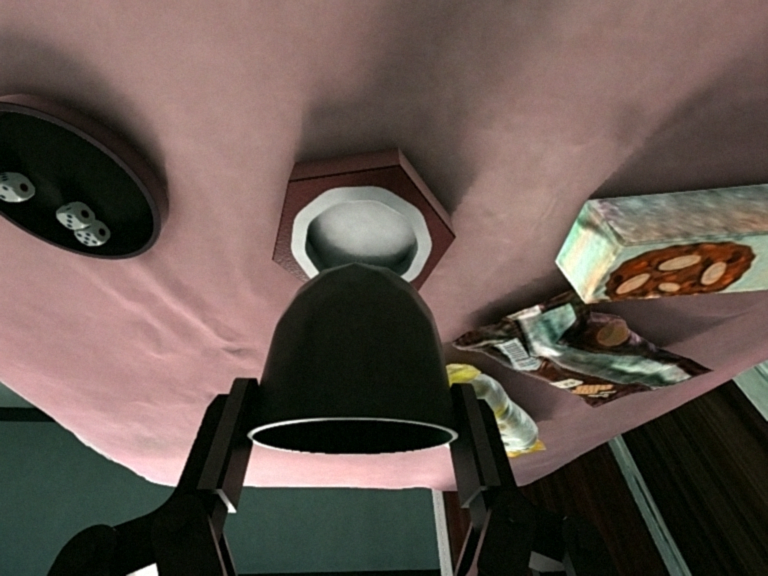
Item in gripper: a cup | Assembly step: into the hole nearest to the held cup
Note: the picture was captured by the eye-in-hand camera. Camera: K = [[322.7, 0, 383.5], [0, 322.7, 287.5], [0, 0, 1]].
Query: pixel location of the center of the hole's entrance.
[361, 249]
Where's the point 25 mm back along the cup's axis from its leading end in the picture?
[358, 336]
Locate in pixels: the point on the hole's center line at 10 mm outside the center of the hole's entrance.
[361, 261]
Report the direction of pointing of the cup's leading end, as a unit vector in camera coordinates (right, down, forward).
[-0.01, -0.83, 0.56]
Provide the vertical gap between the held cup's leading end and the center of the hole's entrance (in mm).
30.6
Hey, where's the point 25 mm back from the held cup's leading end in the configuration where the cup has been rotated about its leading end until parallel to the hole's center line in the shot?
[358, 331]
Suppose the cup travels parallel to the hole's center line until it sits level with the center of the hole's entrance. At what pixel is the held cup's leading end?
[361, 251]
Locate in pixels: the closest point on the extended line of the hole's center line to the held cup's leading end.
[360, 288]
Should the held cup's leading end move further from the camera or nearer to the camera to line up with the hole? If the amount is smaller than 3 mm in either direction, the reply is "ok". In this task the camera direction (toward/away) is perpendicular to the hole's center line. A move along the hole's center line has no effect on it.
ok
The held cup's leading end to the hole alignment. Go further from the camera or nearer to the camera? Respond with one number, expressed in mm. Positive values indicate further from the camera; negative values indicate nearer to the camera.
-1.3
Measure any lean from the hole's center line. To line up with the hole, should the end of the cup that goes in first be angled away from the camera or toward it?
away
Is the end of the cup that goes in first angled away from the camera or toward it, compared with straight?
toward
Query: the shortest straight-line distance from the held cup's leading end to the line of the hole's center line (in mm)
1.3
